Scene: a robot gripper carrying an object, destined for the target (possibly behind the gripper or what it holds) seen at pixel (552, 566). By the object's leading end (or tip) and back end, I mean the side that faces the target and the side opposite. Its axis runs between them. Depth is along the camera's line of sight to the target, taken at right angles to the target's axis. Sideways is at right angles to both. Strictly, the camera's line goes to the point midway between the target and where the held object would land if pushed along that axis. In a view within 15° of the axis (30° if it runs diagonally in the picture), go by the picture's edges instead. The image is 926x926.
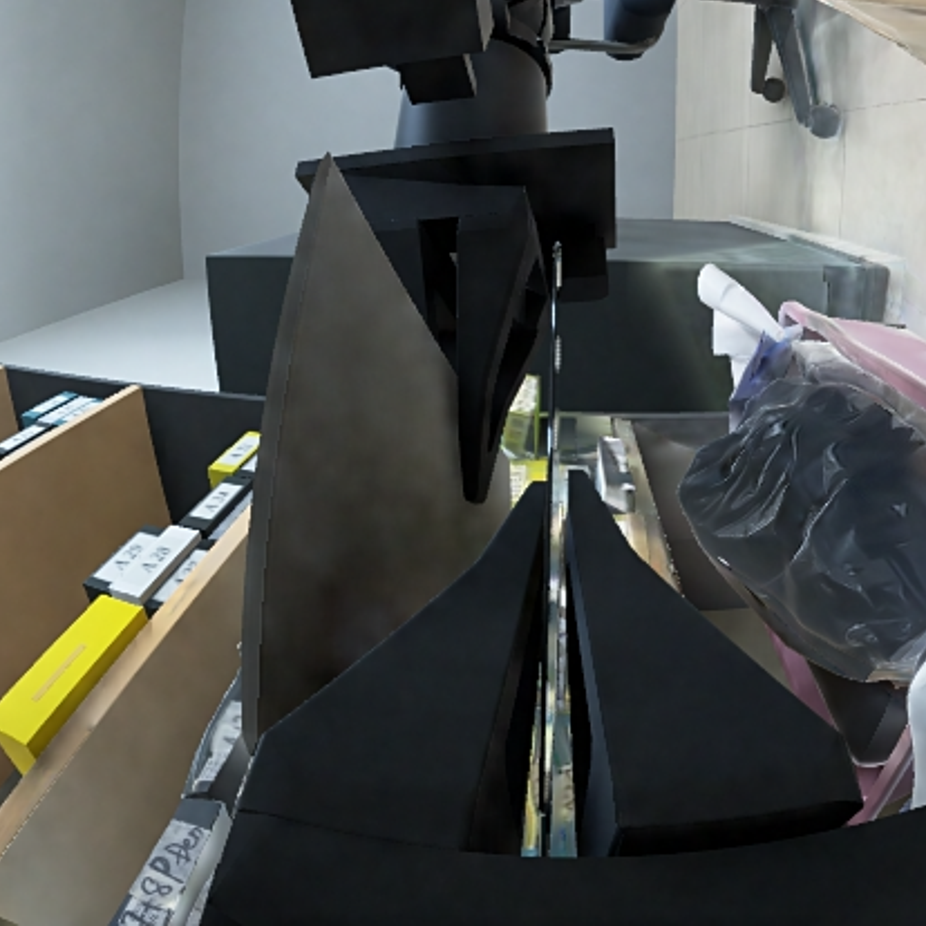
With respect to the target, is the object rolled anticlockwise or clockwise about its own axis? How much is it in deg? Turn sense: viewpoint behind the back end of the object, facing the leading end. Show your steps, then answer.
Across its leading end, its midline runs from (458, 687) to (460, 378)
Matched to the target, that would run from (457, 687) to (460, 378)
So it's rolled about 0°
Answer: 0 degrees
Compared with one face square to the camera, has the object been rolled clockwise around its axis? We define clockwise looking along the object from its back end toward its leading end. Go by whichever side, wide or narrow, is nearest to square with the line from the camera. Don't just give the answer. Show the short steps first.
Across its leading end, its midline runs from (458, 687) to (460, 378)
Square to the camera, that would run from (464, 683) to (454, 370)
So it's rolled about 9° anticlockwise
Answer: No
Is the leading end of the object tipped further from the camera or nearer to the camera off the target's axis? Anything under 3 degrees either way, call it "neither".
Nearer
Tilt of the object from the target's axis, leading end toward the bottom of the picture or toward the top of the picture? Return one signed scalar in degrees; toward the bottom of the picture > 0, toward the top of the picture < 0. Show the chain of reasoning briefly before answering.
Leading end at (457, 527)
10 mm back along its center line: (421, 527)
If it were straight, that would be at (420, 524)
The difference has a component of 2.4 px toward the bottom of the picture
At about 3.61 px/mm, that's 2.4 / 3.61 = 0.7 mm
Its back end leans asin(0.7 / 10) = 4° that way, so its leading end points toward the top of the picture
Answer: -4
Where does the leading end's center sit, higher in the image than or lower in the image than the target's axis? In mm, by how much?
Higher, 9.5 mm
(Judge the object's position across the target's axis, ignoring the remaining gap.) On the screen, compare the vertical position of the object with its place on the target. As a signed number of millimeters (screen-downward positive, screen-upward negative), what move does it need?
+9.5 mm
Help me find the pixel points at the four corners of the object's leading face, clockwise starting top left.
(334, 155), (512, 461), (516, 664), (260, 748)
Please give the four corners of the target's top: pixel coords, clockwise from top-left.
(555, 215), (556, 486), (552, 688), (540, 838)
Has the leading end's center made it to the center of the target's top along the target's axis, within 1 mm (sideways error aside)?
No
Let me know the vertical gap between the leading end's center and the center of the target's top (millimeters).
25.7 mm
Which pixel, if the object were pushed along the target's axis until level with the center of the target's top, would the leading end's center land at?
(553, 531)
